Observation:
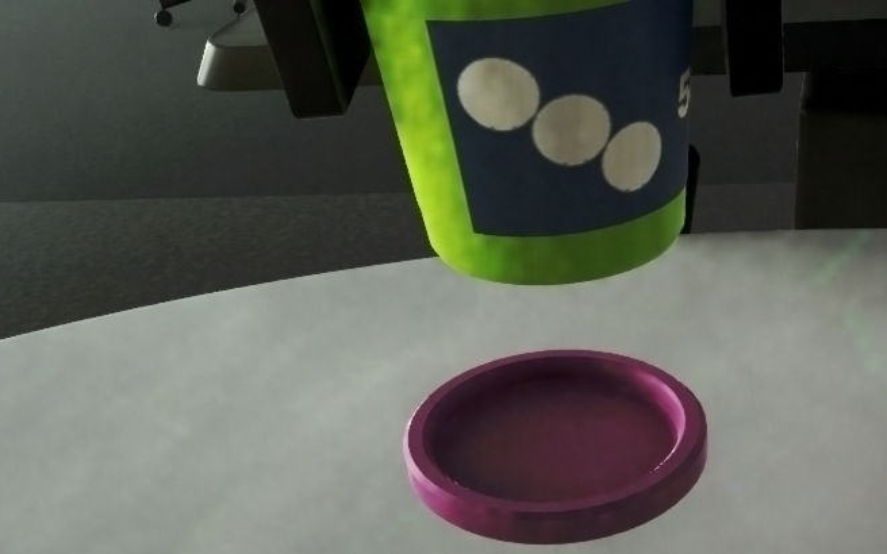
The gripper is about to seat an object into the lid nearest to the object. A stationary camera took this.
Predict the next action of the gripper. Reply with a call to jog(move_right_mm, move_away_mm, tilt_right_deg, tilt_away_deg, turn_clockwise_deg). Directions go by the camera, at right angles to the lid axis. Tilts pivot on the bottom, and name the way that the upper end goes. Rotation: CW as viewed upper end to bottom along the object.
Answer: jog(-3.2, 2.7, 0, -1, 0)
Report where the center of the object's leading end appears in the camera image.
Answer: (556, 232)
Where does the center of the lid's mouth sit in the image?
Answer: (553, 421)
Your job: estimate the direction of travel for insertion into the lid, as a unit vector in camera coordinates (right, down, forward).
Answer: [0.10, 0.86, 0.50]
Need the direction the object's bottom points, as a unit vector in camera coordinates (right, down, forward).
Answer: [0.10, 0.87, 0.49]
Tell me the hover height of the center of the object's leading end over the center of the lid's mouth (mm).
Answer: 36.4
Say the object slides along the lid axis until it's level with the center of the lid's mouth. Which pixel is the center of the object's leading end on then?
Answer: (573, 429)
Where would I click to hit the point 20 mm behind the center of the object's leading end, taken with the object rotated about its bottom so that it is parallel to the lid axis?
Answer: (546, 103)
